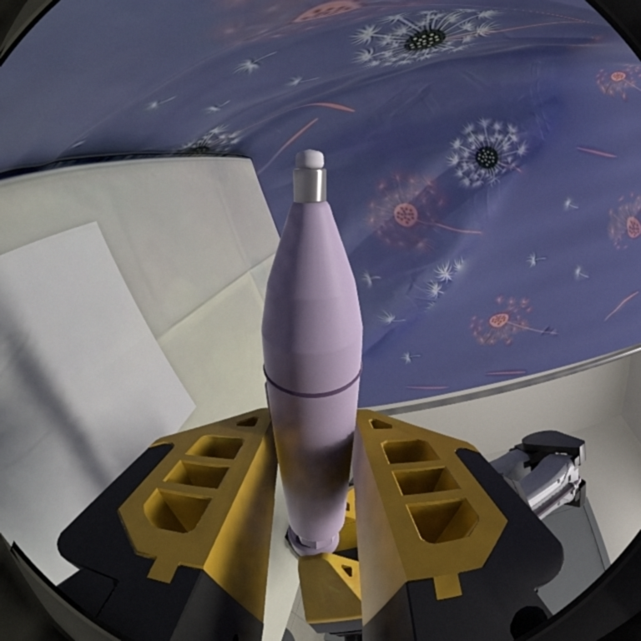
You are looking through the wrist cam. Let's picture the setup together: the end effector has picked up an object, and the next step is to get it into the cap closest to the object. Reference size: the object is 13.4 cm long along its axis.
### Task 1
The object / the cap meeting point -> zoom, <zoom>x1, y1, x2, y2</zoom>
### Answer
<zoom>250, 450, 370, 570</zoom>
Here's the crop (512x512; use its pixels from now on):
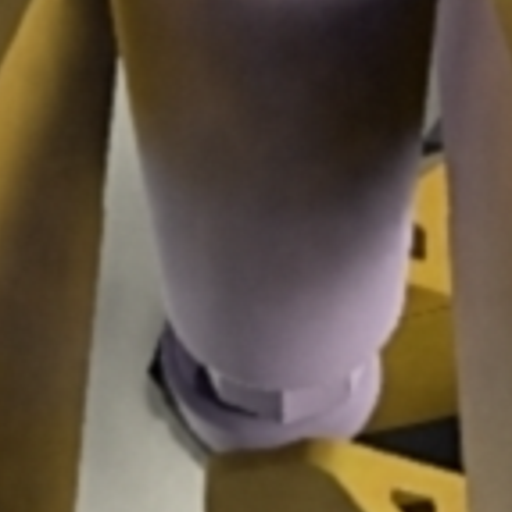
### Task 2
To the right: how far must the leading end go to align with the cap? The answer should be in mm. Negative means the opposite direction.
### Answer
-1.6
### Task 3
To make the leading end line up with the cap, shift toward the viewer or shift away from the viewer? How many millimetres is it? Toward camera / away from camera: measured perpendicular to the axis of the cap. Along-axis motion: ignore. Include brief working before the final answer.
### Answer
Leading end at [285, 348], cap at [265, 336]
Gap along the axis ≈ 1.8 mm
Pushed straight in, it lands at [287, 355]
Its miss has a component of 23.9 px toward the viewer
Scale that way ≈ 8.47 px/mm
Offset = 23.9 / 8.47 = 2.8 mm
So: 2.8 mm away
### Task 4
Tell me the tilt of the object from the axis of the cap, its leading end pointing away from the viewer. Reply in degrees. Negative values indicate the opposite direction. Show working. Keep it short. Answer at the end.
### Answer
If it were straight, the object would be seen about 26° from end-on
It's seen about 24° from end-on
Its back end leans 26 - 24 = 2° toward the viewer, so its leading end points away from the viewer
So: 2
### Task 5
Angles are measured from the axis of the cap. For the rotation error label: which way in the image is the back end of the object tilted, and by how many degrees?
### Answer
Right, 5°
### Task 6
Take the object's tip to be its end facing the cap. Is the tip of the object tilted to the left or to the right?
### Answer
The tip is tilted to the left.
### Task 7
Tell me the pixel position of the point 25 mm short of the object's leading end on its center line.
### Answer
[282, 235]
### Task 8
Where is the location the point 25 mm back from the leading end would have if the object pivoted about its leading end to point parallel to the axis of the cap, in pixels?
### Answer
[251, 230]
